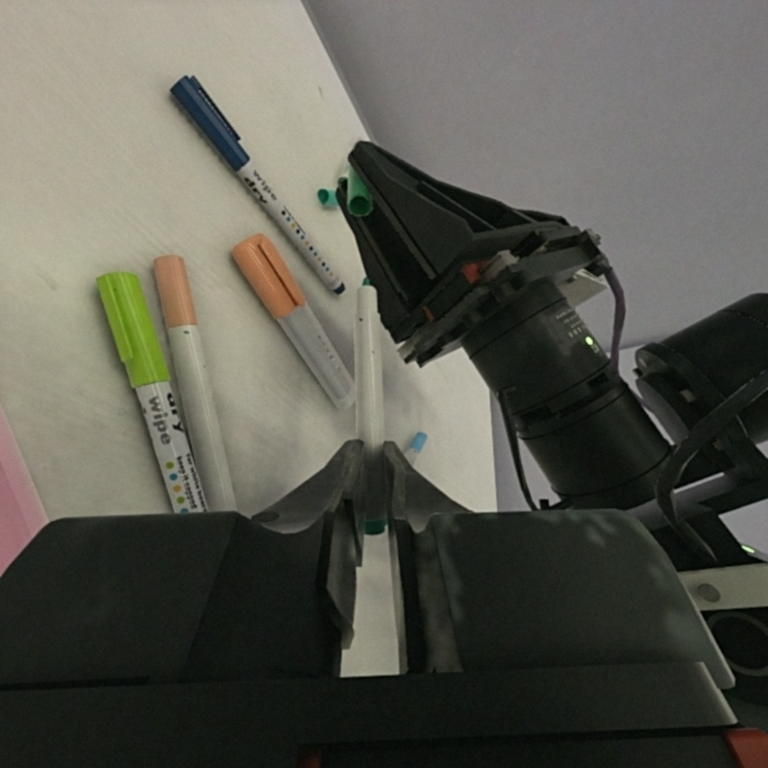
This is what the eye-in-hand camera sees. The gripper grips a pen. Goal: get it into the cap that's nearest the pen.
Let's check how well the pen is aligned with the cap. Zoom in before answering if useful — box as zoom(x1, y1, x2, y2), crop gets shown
zoom(270, 160, 490, 380)
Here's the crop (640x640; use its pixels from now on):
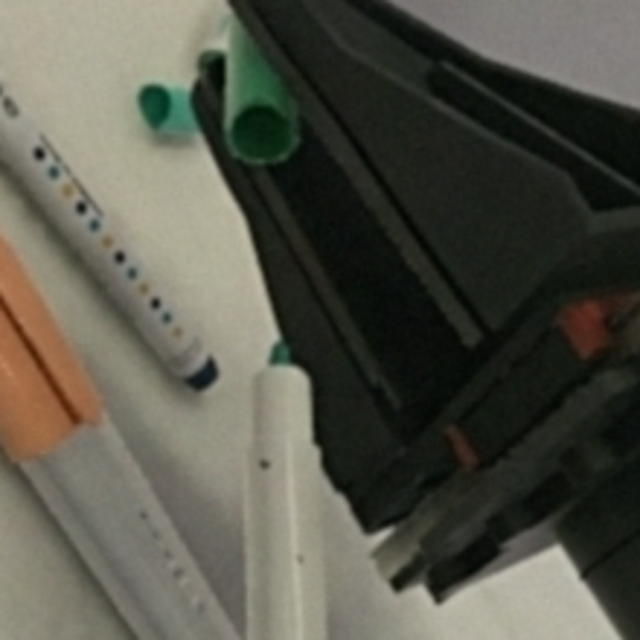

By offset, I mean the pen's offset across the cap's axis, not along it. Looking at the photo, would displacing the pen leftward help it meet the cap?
Yes

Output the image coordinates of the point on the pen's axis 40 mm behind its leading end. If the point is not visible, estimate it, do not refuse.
(285, 584)

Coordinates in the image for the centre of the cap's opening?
(261, 133)

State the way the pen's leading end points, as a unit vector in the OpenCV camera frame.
[-0.04, -0.98, 0.18]

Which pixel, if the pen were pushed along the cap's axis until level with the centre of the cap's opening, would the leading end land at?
(276, 190)

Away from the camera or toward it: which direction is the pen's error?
Away from the camera.

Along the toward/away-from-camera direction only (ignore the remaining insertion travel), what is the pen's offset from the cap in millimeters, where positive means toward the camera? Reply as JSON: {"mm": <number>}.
{"mm": -11}

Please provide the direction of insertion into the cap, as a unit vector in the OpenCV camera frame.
[-0.03, -0.90, 0.44]

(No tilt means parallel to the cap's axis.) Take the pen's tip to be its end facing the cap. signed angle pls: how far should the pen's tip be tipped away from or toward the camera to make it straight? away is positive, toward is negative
+15.8°

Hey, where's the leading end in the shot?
(278, 341)

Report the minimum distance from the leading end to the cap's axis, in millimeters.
11 mm
